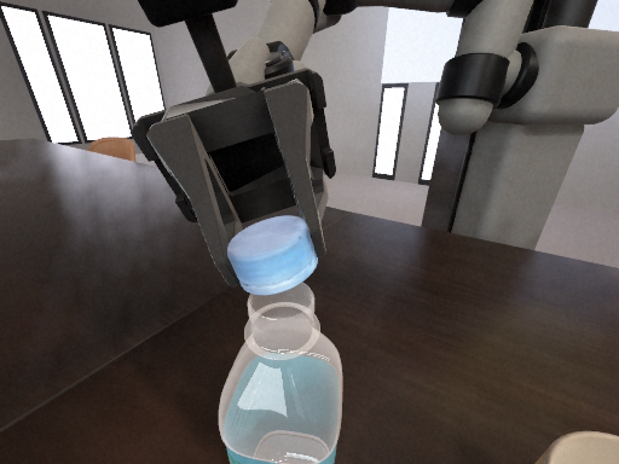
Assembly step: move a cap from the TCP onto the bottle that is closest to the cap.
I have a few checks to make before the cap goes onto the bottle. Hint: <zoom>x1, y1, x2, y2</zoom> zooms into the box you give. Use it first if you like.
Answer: <zoom>190, 190, 350, 350</zoom>
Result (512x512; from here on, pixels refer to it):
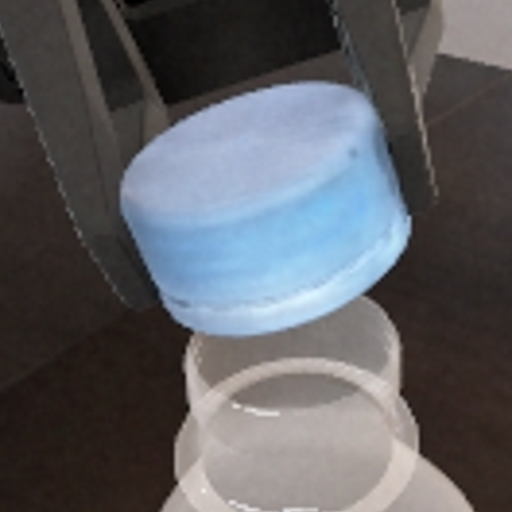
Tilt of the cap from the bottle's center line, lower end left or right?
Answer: Right
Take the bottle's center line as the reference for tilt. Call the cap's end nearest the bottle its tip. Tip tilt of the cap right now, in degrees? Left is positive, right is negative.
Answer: -16°
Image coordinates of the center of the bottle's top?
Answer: x=293, y=342
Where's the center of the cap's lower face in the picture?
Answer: x=288, y=251
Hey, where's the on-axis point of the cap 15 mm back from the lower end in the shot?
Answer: x=247, y=144
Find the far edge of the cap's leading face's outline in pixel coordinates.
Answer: x=285, y=190
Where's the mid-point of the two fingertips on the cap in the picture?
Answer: x=270, y=225
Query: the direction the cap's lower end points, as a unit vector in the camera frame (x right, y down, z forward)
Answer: [0.26, 0.86, 0.43]
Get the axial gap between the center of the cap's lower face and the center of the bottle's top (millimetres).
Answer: 13.2 mm
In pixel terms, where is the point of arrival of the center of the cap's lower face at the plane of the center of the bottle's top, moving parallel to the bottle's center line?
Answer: x=292, y=339
